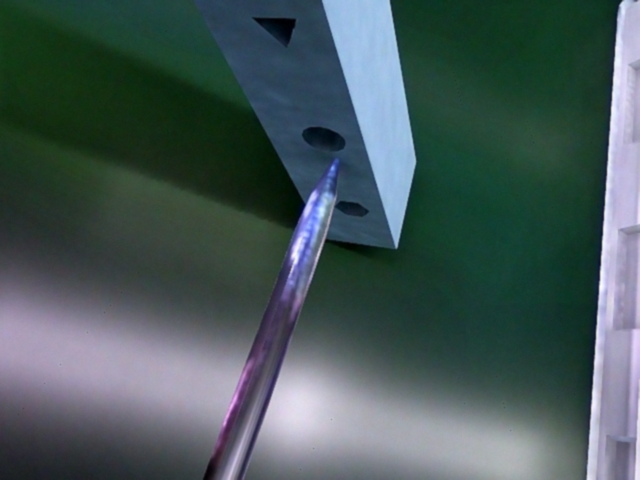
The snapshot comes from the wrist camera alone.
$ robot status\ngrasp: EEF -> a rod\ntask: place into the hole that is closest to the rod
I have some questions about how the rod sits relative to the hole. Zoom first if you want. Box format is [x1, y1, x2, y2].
[240, 80, 390, 230]
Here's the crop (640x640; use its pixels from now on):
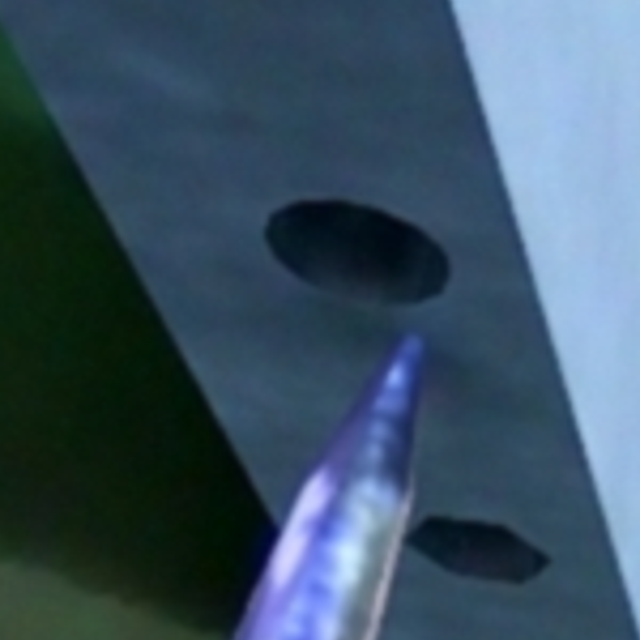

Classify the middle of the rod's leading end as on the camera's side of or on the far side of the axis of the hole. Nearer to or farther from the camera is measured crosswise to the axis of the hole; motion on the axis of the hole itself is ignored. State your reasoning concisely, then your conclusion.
Leading end at (411, 342), hole at (357, 254)
Gap along the axis ≈ 0.5 mm
Pushed straight in, it lands at (412, 336)
Its miss has a component of 64.5 px away from the camera
Scale that way ≈ 7.35 px/mm
Offset = 64.5 / 7.35 = 8.8 mm
=> Far side

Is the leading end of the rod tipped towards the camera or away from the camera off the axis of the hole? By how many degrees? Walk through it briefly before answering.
If it were straight, the rod would be seen about 62° from end-on
It's seen about 56° from end-on
Its tail end leans 62 - 56 = 6° towards the camera, so its leading end points away from the camera
=> 6° away

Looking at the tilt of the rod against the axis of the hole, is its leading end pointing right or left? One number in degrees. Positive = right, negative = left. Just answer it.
4
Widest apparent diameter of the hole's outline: 193 px
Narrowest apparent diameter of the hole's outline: 94 px
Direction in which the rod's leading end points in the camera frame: [0.29, -0.84, 0.45]
